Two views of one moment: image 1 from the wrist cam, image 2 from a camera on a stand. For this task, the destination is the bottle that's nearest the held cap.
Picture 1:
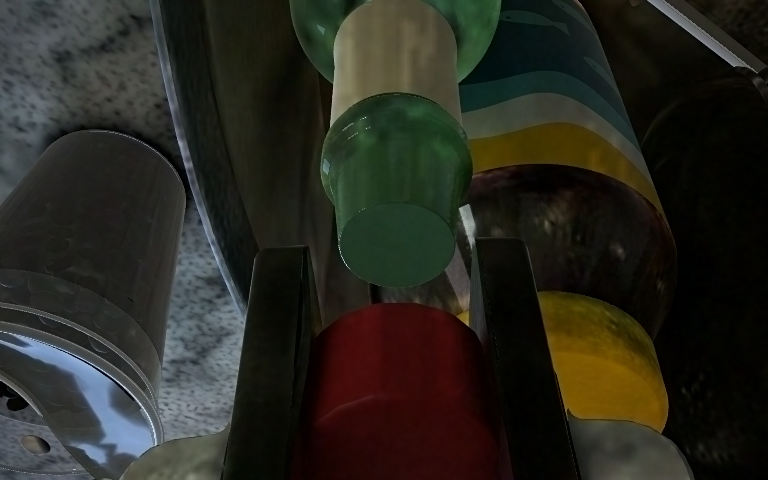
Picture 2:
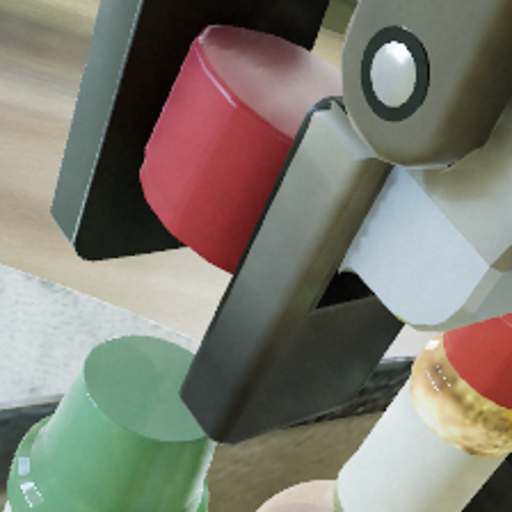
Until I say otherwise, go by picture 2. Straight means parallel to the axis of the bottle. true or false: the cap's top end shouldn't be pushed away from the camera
true
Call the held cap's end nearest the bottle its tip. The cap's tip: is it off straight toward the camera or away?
Toward, by 2.4°.
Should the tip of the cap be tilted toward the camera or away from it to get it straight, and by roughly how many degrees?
Away from the camera, 2.4°
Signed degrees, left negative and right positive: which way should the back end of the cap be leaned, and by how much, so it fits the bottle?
-3.8°
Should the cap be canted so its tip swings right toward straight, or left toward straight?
Right
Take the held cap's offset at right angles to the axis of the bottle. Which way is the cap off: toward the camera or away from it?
Away from the camera, 1 mm.
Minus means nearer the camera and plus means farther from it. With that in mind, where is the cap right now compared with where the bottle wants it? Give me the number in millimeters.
+1 mm
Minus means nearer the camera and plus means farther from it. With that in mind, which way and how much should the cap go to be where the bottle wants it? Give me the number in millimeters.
-1 mm
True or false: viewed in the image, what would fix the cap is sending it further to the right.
False
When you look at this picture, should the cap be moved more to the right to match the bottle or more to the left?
left
